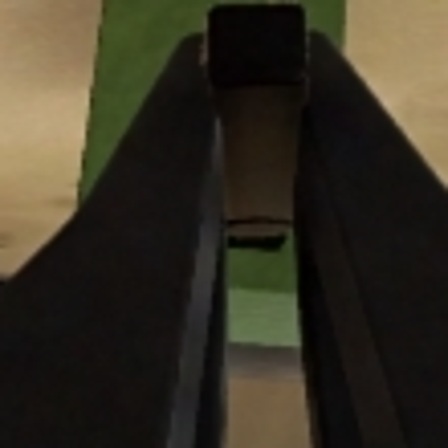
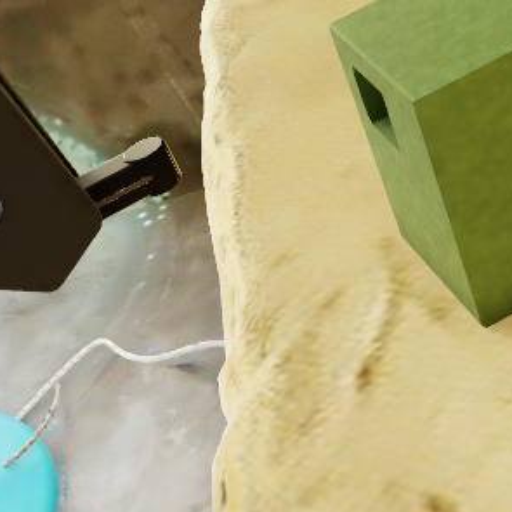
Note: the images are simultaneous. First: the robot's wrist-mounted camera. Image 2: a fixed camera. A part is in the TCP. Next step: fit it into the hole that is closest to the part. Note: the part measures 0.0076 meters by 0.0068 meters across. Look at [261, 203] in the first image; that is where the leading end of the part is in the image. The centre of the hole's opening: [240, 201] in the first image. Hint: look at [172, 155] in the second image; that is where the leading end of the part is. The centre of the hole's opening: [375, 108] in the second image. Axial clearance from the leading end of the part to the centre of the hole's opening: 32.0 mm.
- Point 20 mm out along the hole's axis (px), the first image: [237, 159]
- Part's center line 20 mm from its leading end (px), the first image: [259, 147]
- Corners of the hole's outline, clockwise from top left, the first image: [194, 151], [293, 158], [287, 252], [185, 244]
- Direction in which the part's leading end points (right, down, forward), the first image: [0.02, 0.43, 0.90]
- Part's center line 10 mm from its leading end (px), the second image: [115, 185]
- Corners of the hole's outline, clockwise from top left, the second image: [349, 63], [381, 92], [401, 153], [370, 122]
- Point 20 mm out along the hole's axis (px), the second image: [263, 166]
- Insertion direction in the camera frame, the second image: [0.88, -0.47, 0.07]
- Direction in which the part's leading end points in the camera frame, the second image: [0.88, -0.48, 0.07]
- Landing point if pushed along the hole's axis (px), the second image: [354, 61]
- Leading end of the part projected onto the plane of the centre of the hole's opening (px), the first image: [262, 263]
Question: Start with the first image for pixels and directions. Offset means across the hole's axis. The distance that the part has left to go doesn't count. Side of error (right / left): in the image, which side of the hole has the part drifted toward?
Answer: Right
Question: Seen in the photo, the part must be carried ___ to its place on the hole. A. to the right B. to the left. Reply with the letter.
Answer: B
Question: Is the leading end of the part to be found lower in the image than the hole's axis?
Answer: Yes
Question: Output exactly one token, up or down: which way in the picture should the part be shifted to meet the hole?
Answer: up
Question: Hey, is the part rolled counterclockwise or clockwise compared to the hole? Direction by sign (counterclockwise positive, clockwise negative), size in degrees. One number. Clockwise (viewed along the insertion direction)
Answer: 6
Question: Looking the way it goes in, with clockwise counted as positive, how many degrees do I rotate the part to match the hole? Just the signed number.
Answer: +6
